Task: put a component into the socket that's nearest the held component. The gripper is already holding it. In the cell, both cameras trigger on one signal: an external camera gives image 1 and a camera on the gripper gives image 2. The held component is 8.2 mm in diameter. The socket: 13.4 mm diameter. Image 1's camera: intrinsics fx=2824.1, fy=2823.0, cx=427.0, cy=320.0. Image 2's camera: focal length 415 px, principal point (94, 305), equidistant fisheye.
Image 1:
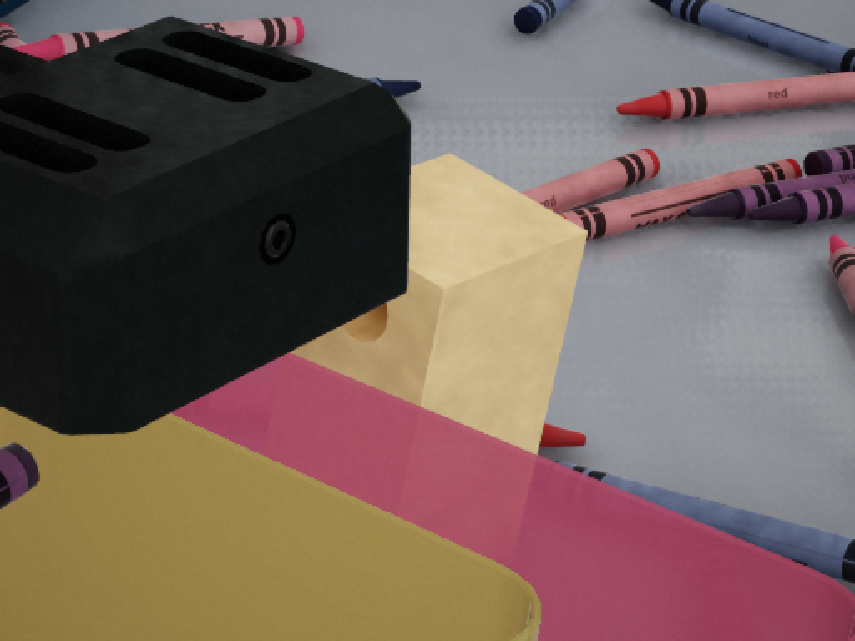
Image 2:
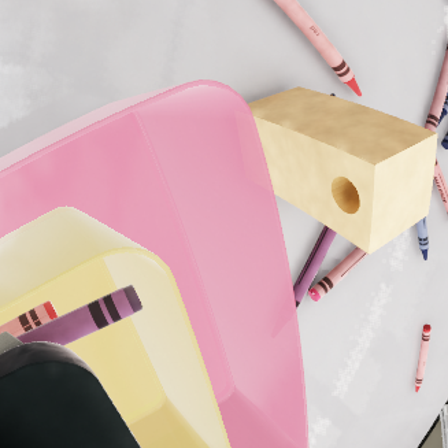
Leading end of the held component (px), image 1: (23, 463)
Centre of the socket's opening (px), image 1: (359, 305)
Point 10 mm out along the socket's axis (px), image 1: (320, 320)
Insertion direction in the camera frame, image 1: [0.66, -0.27, 0.70]
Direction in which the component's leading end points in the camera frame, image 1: [0.63, -0.42, 0.65]
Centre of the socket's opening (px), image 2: (345, 195)
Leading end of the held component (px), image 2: (138, 296)
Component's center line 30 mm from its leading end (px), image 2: (44, 339)
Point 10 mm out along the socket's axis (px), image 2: (325, 206)
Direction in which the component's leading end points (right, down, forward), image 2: [0.90, -0.42, -0.11]
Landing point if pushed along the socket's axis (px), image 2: (336, 193)
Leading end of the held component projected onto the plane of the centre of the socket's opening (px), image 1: (360, 327)
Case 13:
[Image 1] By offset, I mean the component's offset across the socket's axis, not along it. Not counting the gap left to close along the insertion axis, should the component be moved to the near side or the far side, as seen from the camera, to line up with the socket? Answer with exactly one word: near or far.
near
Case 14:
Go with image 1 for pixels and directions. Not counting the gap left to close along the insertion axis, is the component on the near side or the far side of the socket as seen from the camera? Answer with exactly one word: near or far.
far
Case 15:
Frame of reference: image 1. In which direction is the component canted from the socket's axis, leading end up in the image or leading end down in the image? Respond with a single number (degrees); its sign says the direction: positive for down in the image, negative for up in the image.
-9
